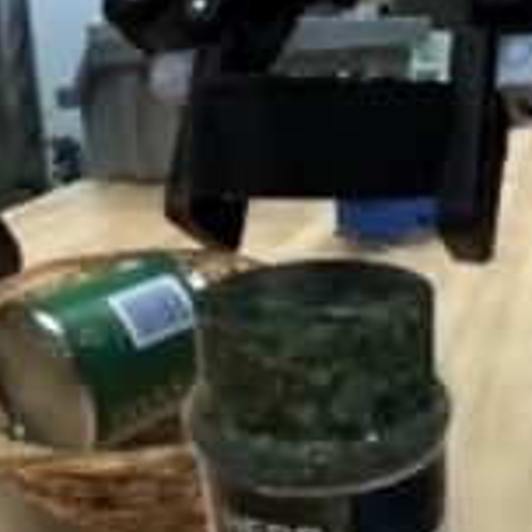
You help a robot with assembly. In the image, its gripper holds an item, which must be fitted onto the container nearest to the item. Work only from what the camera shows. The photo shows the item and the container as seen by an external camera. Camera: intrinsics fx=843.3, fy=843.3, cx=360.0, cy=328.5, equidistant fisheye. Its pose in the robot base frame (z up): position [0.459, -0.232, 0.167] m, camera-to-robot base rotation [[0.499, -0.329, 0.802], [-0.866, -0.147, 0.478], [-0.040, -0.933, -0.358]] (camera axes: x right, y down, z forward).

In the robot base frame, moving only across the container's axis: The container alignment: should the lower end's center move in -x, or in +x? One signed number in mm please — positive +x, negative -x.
-13.5
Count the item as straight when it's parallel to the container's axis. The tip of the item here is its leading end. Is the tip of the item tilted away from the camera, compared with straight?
No
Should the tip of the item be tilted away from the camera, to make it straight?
Yes
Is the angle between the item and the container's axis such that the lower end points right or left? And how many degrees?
Left, 3°
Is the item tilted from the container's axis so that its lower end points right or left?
Left
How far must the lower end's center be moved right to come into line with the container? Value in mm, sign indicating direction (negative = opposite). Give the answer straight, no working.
-3.2
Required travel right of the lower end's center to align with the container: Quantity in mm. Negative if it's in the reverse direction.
-3.2
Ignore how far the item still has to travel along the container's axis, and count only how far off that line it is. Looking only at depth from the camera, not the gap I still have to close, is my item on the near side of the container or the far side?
It's on the far side.
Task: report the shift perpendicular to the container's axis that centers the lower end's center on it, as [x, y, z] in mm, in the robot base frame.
[-13.5, -5.1, 0.0]
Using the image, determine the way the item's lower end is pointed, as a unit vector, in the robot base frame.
[-0.15, -0.03, -0.99]
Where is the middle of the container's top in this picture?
(312, 293)
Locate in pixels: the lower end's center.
(325, 191)
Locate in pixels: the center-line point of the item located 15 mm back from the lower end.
(326, 108)
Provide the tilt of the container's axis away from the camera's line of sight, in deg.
72°
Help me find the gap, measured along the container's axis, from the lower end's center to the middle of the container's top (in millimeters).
14.6 mm
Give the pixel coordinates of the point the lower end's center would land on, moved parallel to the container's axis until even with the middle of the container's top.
(329, 268)
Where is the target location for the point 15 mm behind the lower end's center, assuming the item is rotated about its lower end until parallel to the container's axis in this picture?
(321, 108)
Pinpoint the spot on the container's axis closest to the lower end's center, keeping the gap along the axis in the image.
(307, 209)
